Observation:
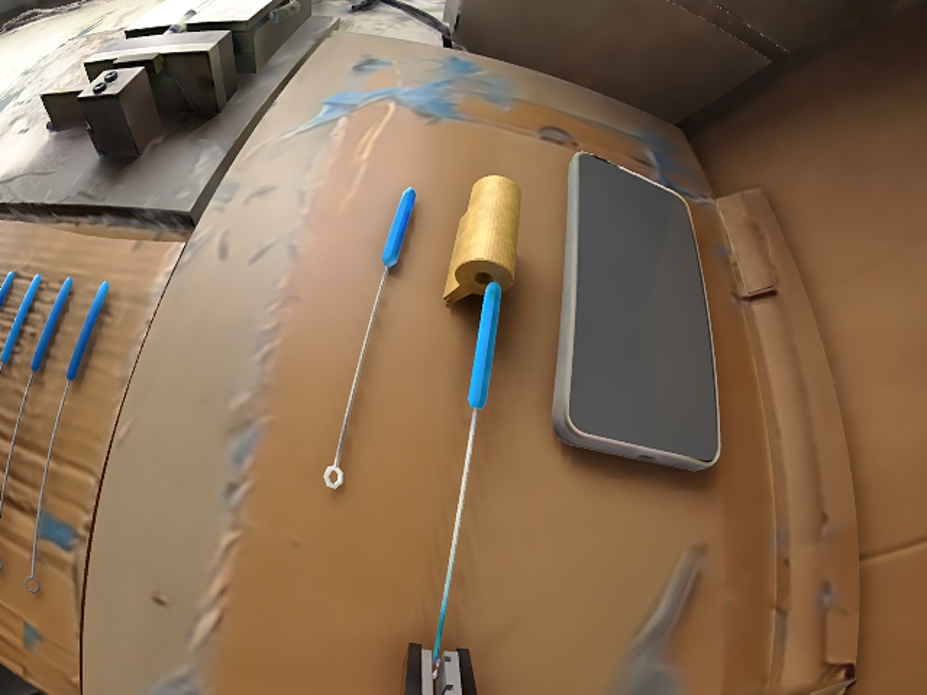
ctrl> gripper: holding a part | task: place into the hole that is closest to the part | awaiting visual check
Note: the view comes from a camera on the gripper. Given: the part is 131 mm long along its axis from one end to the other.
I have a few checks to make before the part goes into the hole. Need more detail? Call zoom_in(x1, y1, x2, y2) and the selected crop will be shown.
zoom_in(420, 230, 570, 380)
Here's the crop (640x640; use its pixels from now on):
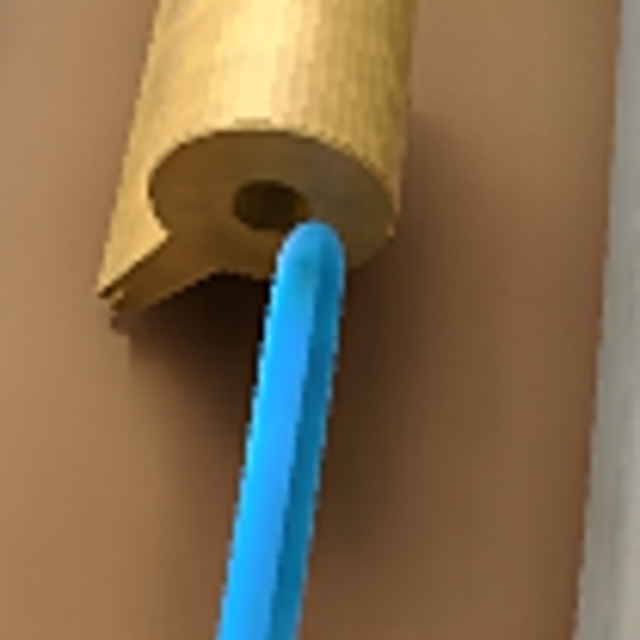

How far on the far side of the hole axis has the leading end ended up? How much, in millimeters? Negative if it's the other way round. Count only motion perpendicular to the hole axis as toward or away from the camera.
0.3

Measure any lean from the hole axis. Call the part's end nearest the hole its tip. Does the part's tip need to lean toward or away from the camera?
It needs to lean away from the camera.

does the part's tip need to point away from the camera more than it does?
yes

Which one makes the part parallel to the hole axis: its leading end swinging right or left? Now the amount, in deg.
0°

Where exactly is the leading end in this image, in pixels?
(316, 230)

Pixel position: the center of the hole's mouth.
(270, 208)

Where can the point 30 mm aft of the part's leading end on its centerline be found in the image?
(267, 570)

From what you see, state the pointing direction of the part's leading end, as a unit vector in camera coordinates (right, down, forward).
[0.16, -0.91, 0.38]

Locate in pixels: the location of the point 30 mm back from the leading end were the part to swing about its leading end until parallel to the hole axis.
(270, 557)

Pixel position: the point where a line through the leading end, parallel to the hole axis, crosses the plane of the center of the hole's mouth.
(318, 217)
